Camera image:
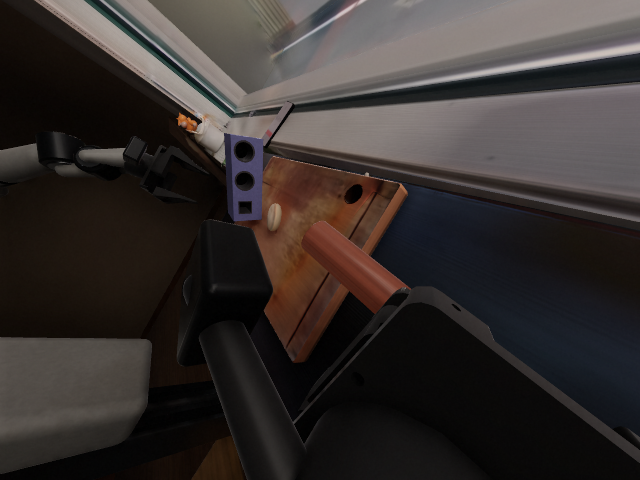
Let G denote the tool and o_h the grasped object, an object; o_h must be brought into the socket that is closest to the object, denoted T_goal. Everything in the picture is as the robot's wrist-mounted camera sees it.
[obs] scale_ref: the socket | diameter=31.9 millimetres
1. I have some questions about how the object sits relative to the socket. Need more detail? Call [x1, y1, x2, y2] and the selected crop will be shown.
[190, 100, 430, 340]
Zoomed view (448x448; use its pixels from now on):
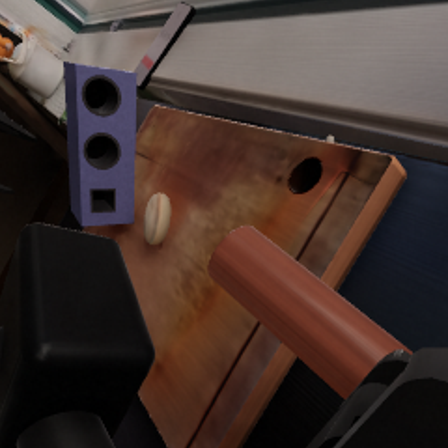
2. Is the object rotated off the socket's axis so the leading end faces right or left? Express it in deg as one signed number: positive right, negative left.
-15
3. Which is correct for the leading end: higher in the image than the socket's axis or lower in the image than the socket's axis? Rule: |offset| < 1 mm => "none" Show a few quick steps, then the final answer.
Leading end at x=230, y=250, socket at x=102, y=151
Gap along the axis ≈ 280.9 mm
Pushed straight in, it lands at x=87, y=139
Its miss has a component of 14.2 px toward the top of the picture
Scale that way ≈ 1.01 px/mm
Offset = 14.2 / 1.01 = 14.1 mm
Final answer: higher
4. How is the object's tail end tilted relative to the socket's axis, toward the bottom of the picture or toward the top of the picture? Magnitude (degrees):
down, 19°
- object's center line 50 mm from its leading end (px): x=312, y=320
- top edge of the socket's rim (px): x=99, y=135
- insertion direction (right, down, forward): [-0.54, -0.42, 0.73]
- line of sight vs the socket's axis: 18°
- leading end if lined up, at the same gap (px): x=251, y=269
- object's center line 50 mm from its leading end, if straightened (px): x=298, y=304
